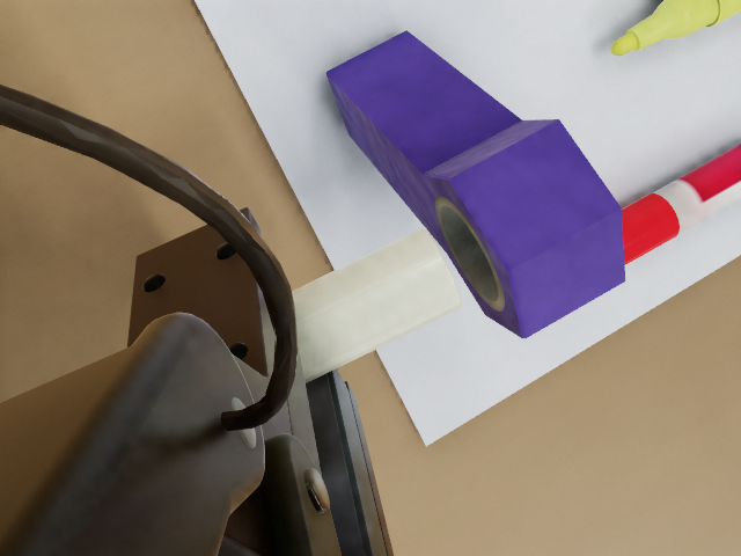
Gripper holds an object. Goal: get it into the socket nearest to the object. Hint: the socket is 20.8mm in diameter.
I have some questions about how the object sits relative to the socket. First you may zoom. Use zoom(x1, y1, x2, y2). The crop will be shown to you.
zoom(250, 40, 600, 390)
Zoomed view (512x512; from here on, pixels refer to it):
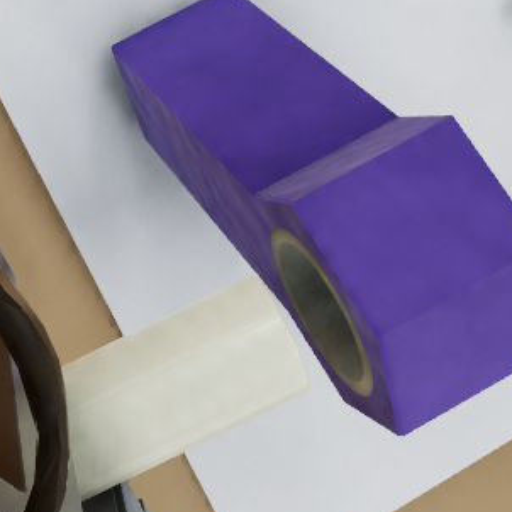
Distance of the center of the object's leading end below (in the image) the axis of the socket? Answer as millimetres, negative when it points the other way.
-0.2
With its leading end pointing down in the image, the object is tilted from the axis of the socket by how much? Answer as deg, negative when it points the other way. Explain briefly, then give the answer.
Leading end at (281, 332)
20 mm back along its center line: (128, 406)
If it were straight, that would be at (132, 414)
The difference has a component of 9.2 px up in the image
At about 8.61 px/mm, that's 9.2 / 8.61 = 1.1 mm
Its rear end leans asin(1.1 / 20) = 3° that way, so its leading end points down in the image
Final answer: 3
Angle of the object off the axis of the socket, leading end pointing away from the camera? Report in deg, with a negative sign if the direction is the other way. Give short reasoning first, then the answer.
If it were straight, the object would be seen about 79° from end-on
It's seen about 83° from end-on
Its rear end leans 83 - 79 = 4° away from the camera, so its leading end points towards the camera
Final answer: -4
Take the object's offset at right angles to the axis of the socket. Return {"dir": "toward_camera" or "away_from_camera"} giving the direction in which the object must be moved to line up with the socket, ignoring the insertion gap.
{"dir": "away_from_camera"}
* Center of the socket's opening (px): (320, 312)
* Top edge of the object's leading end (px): (253, 273)
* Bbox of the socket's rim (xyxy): [279, 241, 363, 382]
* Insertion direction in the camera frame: [0.87, -0.48, 0.11]
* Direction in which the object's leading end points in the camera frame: [0.90, -0.44, 0.04]
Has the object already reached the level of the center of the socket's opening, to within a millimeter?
No
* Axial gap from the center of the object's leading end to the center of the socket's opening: 8.6 mm
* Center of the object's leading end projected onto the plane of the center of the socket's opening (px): (343, 297)
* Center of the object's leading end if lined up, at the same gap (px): (263, 343)
